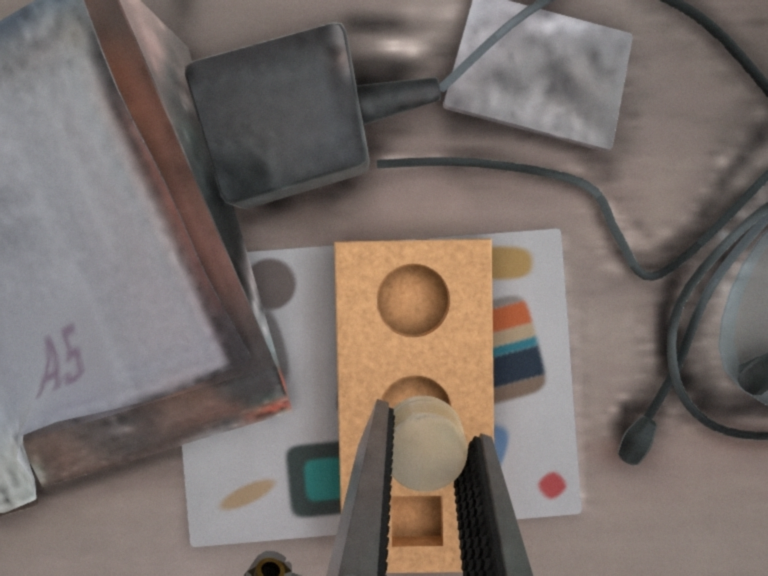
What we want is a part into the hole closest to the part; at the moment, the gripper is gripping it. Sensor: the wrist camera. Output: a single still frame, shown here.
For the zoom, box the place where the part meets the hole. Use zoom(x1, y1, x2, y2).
zoom(290, 310, 530, 550)
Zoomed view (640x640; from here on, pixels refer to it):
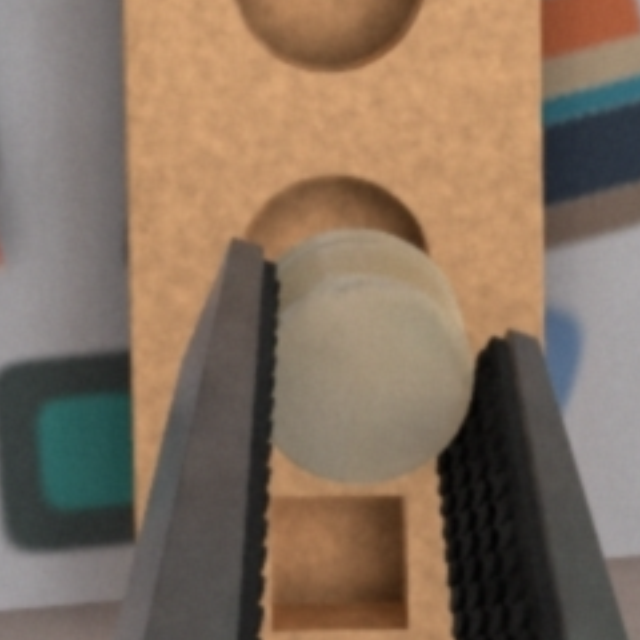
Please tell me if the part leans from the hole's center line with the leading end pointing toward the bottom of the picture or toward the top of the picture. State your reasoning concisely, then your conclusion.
Leading end at (351, 329)
10 mm back along its center line: (358, 361)
If it were straight, that would be at (355, 352)
The difference has a component of 9.5 px toward the bottom of the picture
At about 7.45 px/mm, that's 9.5 / 7.45 = 1.3 mm
Its back end leans asin(1.3 / 10) = 7° that way, so its leading end points toward the top of the picture
Final answer: up
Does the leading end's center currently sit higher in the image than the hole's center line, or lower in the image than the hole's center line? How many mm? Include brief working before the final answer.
Leading end at (351, 329), hole at (333, 271)
Gap along the axis ≈ 60.2 mm
Pushed straight in, it lands at (333, 229)
Its miss has a component of 42.5 px toward the top of the picture
Scale that way ≈ 5.53 px/mm
Offset = 42.5 / 5.53 = 7.7 mm
Final answer: 7.7 mm higher
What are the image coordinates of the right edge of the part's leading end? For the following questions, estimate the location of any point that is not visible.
(459, 328)
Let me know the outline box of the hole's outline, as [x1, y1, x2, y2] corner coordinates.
[236, 174, 431, 367]
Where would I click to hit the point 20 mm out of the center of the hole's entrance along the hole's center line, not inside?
(338, 302)
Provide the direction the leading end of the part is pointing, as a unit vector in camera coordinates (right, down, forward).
[-0.03, -0.17, 0.99]
